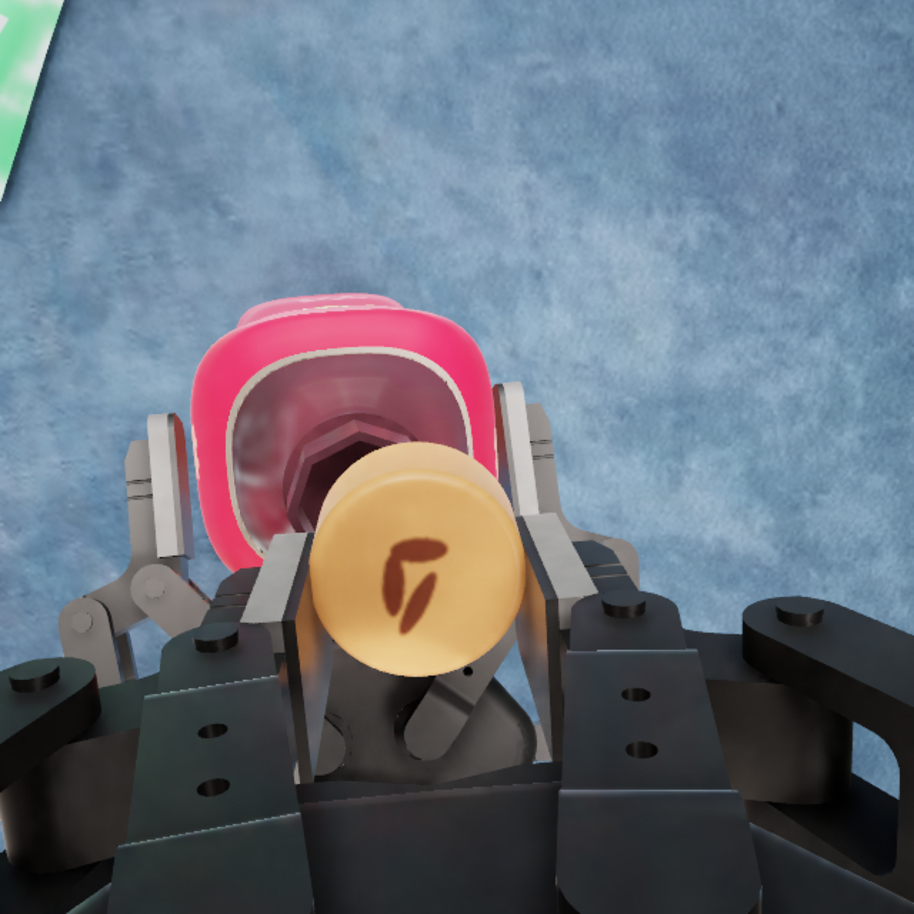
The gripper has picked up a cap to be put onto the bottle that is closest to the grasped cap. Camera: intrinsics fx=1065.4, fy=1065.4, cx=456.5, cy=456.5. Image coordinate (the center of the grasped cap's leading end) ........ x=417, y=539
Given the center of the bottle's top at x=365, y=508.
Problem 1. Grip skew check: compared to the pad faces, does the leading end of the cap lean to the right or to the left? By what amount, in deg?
1° right

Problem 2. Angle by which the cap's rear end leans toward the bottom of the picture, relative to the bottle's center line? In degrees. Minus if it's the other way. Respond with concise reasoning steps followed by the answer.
Leading end at x=417, y=539
10 mm back along its center line: x=417, y=559
If it were straight, that would be at x=424, y=555
The difference has a component of 3.4 px toward the bottom of the picture
At about 6.78 px/mm, that's 3.4 / 6.78 = 0.5 mm
Its rear end leans asin(0.5 / 10) = 3° that way, so its leading end points toward the top of the picture
Answer: 3

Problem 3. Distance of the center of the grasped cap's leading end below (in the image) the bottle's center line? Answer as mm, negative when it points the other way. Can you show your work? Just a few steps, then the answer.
Leading end at x=417, y=539, bottle at x=365, y=508
Gap along the axis ≈ 11.6 mm
Pushed straight on, it lands at x=409, y=521
Its miss has a component of 15.0 px toward the bottom of the picture
Scale that way ≈ 6.03 px/mm
Offset = 15.0 / 6.03 = 2.5 mm
Answer: 2.5
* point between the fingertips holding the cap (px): x=421, y=600
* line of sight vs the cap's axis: 17°
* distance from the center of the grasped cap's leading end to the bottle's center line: 7.5 mm
